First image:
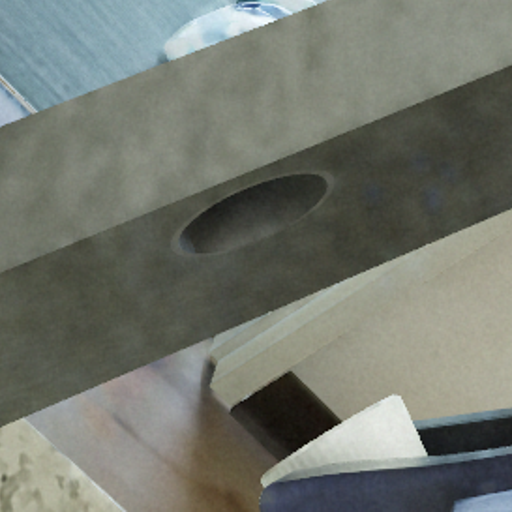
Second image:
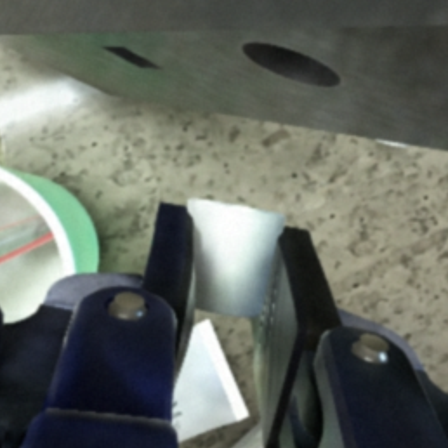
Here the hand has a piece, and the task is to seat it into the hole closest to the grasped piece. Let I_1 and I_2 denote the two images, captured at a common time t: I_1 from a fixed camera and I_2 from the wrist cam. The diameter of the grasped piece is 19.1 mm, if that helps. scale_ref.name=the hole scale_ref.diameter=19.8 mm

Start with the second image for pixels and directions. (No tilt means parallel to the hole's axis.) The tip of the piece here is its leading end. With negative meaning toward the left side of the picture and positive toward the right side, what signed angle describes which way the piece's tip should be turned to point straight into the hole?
+10.4°
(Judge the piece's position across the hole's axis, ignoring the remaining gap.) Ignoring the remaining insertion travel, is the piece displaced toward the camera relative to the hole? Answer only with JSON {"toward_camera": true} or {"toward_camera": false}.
{"toward_camera": false}
